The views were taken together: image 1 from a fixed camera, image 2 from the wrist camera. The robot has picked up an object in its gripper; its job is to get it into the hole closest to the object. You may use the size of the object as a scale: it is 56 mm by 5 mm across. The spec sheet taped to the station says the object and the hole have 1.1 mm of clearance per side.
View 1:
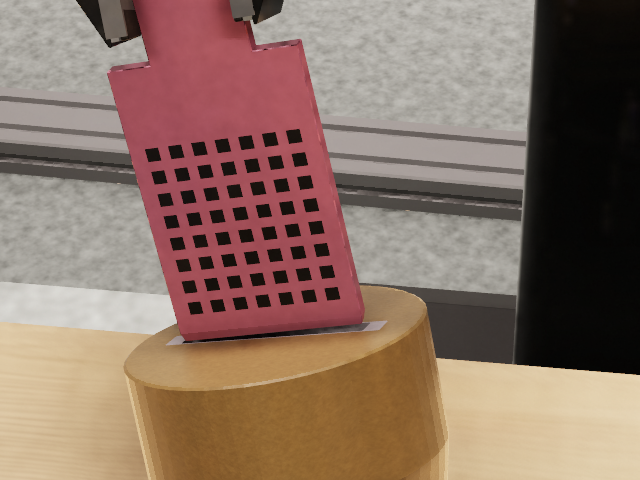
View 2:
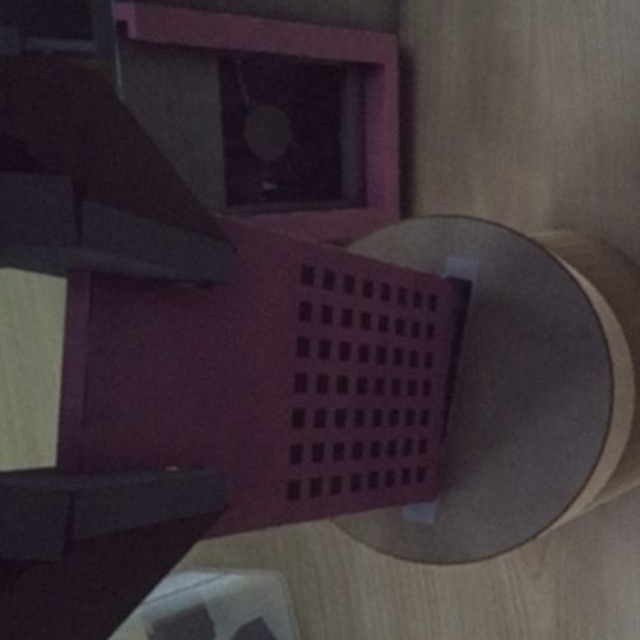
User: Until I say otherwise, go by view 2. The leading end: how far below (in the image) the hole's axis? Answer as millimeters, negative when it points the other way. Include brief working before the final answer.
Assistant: Leading end at x=439, y=389, hole at x=440, y=389
Gap along the axis ≈ 0.8 mm
Pushed straight in, it lands at x=440, y=389
Its miss has a component of 0.3 px up in the image
Scale that way ≈ 3.9 px/mm
Offset = 0.3 / 3.9 = 0.1 mm
Final answer: -0.1

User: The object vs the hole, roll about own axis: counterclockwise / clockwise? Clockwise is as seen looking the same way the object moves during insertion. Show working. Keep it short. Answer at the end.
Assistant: Across its leading end, its midline runs from x=432, y=495 to x=446, y=282
Matched to the hole, that would run from x=422, y=494 to x=457, y=283
So it's rolled about 6° counterclockwise
Final answer: Counterclockwise

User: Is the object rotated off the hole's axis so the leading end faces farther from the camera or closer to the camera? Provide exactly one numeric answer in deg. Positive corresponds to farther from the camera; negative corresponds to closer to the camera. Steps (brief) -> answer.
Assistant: If it were straight, the object would be seen about 19° from end-on
It's seen about 29° from end-on
Its back end leans 29 - 19 = 10° farther from the camera, so its leading end points closer to the camera
Final answer: -10

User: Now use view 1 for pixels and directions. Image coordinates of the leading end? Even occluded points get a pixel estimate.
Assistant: x=273, y=330

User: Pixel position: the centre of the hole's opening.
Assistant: x=274, y=333

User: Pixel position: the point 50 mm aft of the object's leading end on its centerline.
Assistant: x=233, y=174

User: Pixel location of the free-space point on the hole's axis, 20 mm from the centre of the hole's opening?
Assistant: x=261, y=268

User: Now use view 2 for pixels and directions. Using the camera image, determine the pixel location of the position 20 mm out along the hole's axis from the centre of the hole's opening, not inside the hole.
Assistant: x=411, y=388

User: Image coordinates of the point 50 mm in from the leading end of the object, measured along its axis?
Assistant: x=320, y=383

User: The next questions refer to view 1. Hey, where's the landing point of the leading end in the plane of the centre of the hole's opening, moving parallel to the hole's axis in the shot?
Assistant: x=274, y=333

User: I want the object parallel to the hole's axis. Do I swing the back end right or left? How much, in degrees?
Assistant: Right, 3°
